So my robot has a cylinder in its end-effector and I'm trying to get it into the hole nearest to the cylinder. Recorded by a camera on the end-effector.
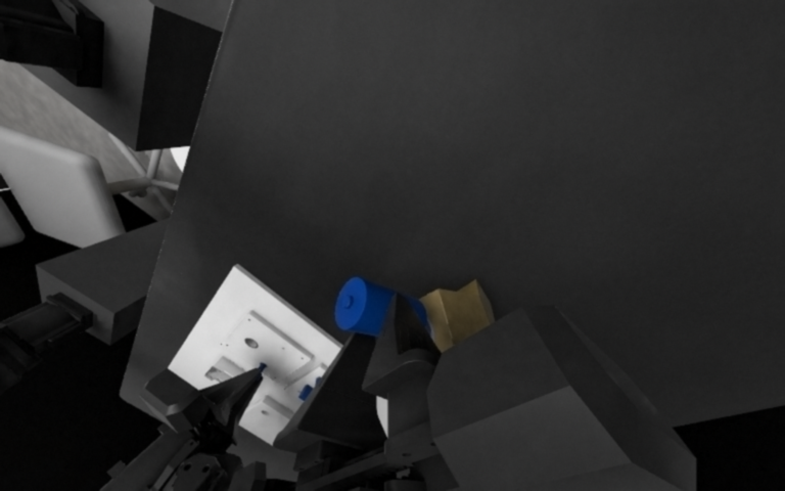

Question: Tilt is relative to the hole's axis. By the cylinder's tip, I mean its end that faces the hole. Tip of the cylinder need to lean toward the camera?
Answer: Yes

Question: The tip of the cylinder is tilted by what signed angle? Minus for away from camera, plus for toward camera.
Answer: -5°

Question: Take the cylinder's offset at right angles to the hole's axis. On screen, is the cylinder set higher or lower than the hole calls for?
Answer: higher

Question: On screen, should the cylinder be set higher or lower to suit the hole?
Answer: lower

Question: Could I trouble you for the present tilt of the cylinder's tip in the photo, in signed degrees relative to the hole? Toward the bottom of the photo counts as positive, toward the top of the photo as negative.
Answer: +8°
